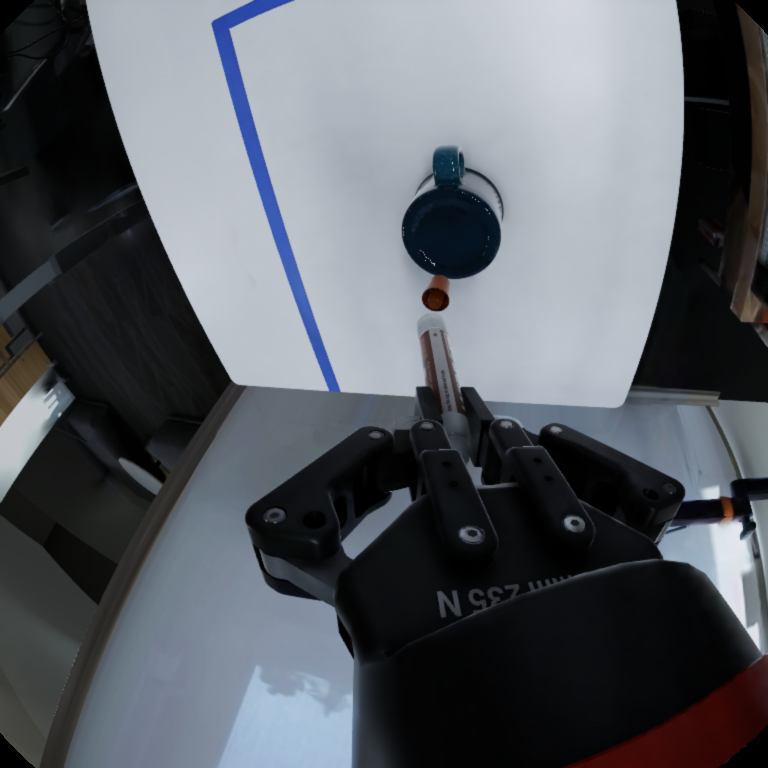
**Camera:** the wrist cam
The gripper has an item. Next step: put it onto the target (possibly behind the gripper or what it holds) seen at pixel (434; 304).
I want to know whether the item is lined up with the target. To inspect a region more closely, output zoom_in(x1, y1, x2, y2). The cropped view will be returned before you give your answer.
zoom_in(390, 280, 490, 380)
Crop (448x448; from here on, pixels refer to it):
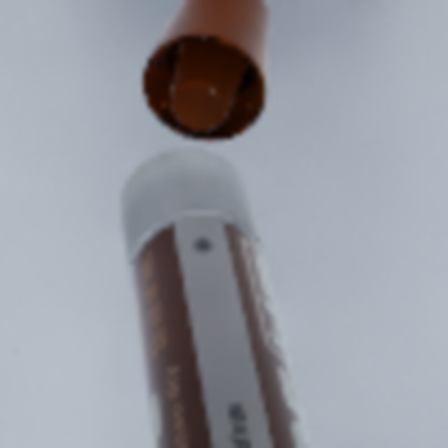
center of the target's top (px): (198, 108)
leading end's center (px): (184, 202)
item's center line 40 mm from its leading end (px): (219, 387)
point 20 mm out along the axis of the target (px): (176, 184)
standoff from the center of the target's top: 20 mm
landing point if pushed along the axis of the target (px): (205, 125)
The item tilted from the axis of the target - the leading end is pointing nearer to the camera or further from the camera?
further
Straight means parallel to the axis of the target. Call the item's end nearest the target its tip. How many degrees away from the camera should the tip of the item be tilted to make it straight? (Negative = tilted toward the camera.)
-6°
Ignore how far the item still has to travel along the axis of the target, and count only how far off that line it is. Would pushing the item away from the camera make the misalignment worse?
Yes
